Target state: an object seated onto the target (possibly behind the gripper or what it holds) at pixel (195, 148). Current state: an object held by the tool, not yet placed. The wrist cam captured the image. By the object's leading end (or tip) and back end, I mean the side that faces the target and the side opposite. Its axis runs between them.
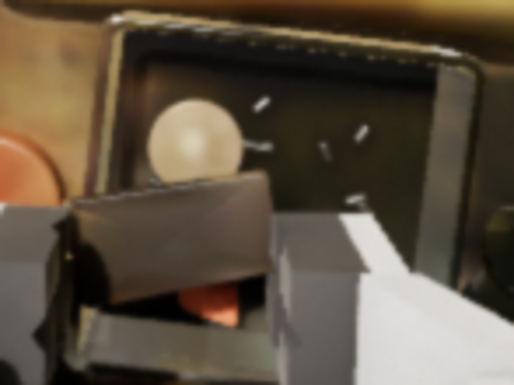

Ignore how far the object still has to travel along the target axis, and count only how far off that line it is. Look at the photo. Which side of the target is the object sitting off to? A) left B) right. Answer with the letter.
A
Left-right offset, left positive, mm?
3.8 mm
